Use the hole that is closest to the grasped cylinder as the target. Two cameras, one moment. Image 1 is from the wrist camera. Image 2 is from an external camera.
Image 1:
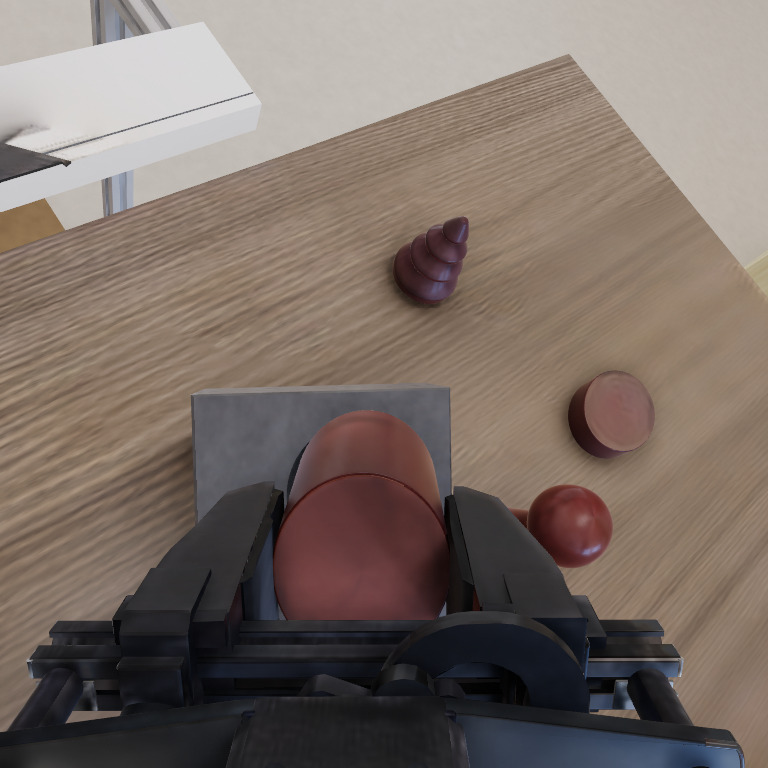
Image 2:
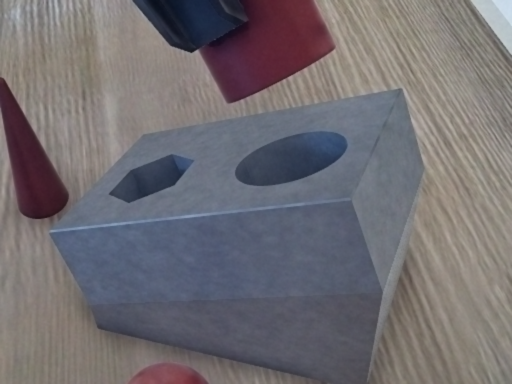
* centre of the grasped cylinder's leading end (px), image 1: [366, 487]
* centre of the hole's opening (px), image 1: [347, 495]
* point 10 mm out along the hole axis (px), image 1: [351, 502]
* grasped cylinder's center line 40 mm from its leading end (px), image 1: [364, 570]
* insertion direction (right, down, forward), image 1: [-0.15, -0.04, 0.99]
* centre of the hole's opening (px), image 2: [290, 157]
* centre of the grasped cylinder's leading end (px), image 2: [281, 76]
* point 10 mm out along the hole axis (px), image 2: [280, 132]
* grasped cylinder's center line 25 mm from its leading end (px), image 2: [245, 7]
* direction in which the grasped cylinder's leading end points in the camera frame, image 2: [0.47, 0.86, 0.22]
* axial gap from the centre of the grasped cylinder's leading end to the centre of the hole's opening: 30.9 mm
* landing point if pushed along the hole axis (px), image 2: [310, 157]
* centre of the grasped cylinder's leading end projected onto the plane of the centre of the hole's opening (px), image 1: [353, 467]
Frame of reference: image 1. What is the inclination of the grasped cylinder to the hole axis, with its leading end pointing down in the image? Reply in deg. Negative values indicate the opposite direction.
-13
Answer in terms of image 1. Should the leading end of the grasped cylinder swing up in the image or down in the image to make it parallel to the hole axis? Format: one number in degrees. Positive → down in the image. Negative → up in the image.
13
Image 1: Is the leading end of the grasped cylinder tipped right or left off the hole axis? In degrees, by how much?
right, 7°
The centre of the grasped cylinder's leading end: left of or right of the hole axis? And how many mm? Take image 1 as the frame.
right, 1.7 mm
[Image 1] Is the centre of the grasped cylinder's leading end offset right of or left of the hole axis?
right
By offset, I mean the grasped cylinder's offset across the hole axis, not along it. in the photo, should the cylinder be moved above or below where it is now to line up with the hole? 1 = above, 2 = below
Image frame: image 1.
2
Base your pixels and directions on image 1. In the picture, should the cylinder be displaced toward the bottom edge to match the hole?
Yes
